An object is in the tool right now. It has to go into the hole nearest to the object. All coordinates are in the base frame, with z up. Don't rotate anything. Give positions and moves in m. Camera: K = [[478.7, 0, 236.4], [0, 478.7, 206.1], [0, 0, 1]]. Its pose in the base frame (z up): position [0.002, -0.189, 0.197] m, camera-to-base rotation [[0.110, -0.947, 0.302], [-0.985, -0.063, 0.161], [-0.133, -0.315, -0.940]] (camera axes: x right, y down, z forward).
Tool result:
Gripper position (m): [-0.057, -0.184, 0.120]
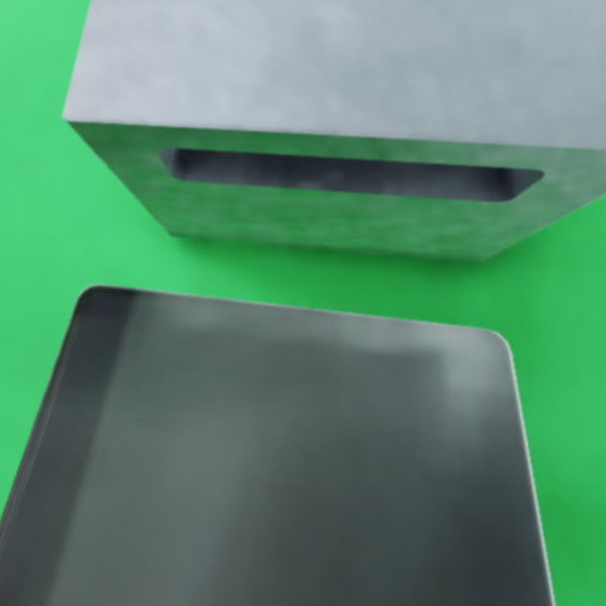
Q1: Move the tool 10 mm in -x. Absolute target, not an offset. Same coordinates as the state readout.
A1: [-0.067, -0.184, 0.120]
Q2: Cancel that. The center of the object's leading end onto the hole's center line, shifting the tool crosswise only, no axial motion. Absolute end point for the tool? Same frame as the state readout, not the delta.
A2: [-0.057, -0.193, 0.115]
